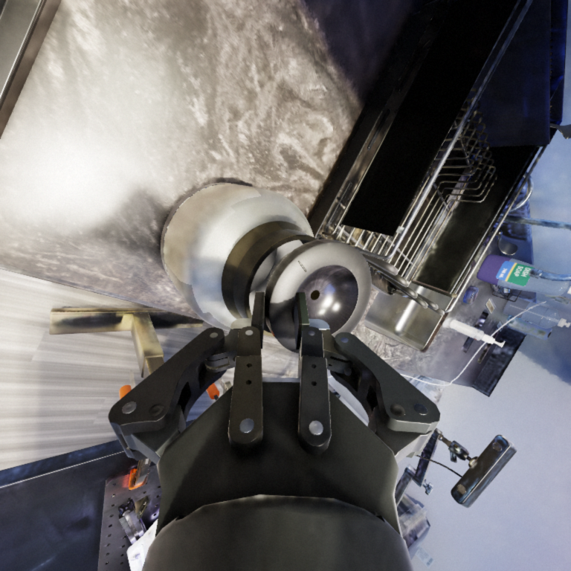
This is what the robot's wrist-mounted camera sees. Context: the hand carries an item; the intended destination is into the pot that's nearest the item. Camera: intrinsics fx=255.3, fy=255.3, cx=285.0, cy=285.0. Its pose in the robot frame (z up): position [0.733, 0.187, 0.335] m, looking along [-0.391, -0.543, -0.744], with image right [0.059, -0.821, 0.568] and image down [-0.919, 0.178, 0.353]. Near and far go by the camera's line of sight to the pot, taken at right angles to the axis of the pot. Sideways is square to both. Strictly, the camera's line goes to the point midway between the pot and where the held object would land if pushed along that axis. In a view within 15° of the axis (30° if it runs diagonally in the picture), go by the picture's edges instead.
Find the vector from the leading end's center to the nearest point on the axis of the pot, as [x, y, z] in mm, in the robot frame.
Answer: [-7.7, -0.2, 0.0]

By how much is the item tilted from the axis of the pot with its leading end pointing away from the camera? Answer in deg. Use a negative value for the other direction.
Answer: 9

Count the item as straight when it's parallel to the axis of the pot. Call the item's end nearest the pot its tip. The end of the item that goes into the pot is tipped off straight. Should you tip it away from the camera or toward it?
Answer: toward

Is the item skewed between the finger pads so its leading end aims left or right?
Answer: Left

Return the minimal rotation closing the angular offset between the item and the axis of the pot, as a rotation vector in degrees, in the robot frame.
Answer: [9, -3, 0]

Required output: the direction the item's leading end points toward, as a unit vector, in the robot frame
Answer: [-0.05, -0.16, -0.99]

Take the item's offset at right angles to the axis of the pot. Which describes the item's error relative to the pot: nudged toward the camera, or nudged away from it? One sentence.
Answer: It's nudged toward the camera.

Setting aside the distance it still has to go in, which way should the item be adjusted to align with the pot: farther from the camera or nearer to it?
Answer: Farther
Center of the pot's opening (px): (294, 289)
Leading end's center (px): (299, 284)
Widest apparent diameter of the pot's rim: 101 px
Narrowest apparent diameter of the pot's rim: 73 px
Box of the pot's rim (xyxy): [249, 239, 330, 334]
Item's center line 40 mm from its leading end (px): (325, 302)
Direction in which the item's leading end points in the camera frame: [-0.44, -0.33, 0.84]
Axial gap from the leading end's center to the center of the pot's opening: 7.7 mm
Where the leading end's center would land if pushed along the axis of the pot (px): (294, 281)
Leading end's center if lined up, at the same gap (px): (299, 292)
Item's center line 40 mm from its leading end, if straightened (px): (331, 302)
